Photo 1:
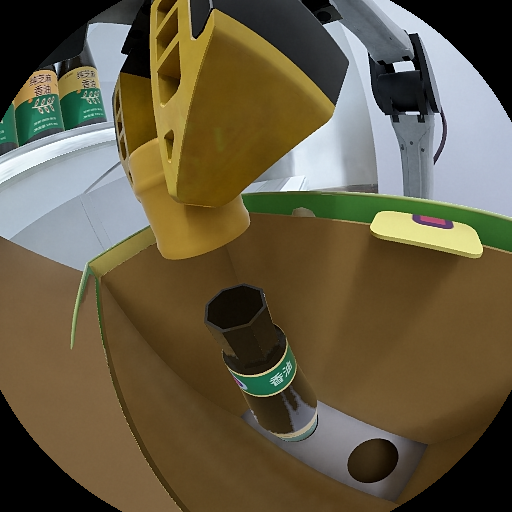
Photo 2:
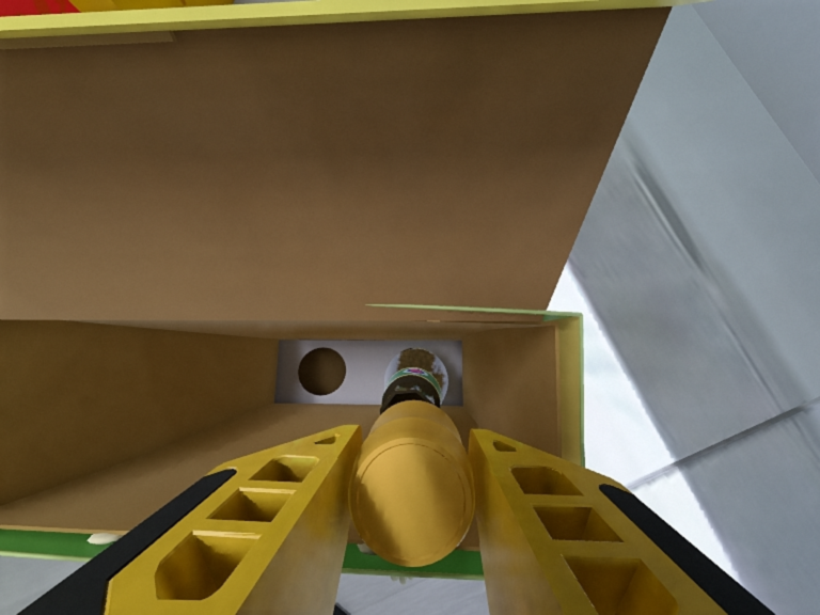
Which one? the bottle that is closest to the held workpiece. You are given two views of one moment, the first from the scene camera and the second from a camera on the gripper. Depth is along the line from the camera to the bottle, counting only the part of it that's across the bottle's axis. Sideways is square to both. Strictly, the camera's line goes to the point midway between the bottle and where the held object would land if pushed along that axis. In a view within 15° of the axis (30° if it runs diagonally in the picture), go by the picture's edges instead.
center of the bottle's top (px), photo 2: (408, 418)
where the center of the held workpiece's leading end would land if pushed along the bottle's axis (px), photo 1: (231, 298)
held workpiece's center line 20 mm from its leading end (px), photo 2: (412, 473)
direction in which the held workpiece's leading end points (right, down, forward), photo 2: [0.04, 0.11, 0.99]
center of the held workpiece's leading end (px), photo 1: (204, 233)
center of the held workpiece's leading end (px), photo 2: (414, 447)
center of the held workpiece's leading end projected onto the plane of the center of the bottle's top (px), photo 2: (416, 423)
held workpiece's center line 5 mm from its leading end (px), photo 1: (199, 221)
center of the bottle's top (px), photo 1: (233, 305)
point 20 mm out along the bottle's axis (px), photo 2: (405, 431)
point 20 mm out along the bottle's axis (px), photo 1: (216, 266)
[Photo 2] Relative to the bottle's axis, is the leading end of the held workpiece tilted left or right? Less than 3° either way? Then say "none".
none
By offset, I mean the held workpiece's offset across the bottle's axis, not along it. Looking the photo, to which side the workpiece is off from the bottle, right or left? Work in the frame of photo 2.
Right
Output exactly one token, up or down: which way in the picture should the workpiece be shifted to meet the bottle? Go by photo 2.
up
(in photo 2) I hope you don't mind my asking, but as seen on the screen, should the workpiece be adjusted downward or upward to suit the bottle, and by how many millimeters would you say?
Upward, 2.4 mm
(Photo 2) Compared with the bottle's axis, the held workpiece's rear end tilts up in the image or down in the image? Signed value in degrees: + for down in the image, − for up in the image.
+1
